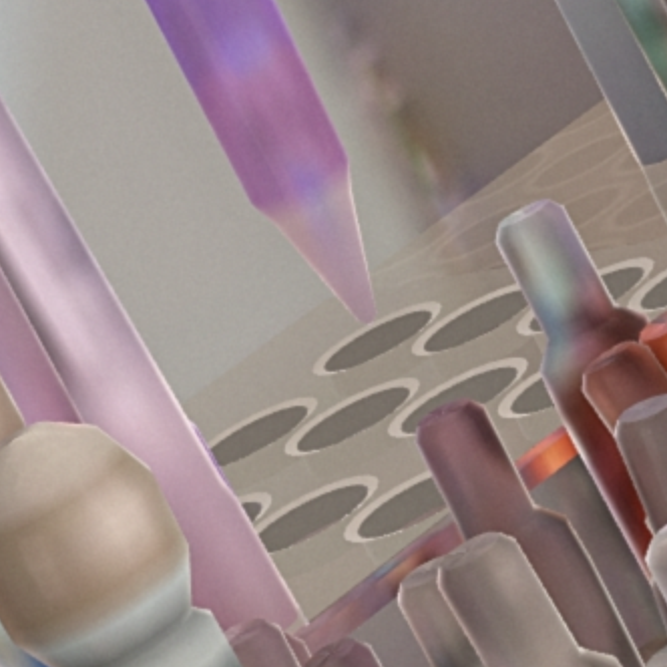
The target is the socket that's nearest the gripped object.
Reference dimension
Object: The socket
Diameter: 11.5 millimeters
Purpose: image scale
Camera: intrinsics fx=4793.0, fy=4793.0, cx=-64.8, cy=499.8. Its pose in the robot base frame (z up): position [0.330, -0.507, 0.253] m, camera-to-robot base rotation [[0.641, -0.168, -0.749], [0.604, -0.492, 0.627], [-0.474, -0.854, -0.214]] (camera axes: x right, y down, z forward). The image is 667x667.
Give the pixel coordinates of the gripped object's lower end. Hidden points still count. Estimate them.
[371, 325]
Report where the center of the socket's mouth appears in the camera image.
[376, 338]
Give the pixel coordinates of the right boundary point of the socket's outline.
[430, 309]
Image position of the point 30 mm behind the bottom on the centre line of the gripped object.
[234, 50]
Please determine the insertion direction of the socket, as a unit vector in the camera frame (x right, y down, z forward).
[0.47, 0.85, 0.21]
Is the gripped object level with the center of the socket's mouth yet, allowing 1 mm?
Yes
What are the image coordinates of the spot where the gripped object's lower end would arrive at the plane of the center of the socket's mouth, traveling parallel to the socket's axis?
[375, 332]
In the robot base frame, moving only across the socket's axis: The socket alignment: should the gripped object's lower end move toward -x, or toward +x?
+x
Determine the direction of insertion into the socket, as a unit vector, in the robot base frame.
[0.00, 0.00, -1.00]
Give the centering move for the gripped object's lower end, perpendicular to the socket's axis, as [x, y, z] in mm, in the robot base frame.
[1.7, -1.9, 0.0]
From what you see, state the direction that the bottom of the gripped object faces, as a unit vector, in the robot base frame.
[-0.03, -0.01, -1.00]
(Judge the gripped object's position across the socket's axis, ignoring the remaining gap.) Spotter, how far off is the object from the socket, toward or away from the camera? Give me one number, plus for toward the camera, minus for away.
-3 mm
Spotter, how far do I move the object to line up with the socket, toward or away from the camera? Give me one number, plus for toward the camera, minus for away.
+3 mm
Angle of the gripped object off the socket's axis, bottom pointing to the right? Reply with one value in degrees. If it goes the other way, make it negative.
-1.4
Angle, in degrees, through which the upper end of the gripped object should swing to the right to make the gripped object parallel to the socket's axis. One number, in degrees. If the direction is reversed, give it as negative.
-1.4
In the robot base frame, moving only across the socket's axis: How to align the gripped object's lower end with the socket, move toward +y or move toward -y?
-y
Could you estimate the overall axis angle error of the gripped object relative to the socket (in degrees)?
1.5°
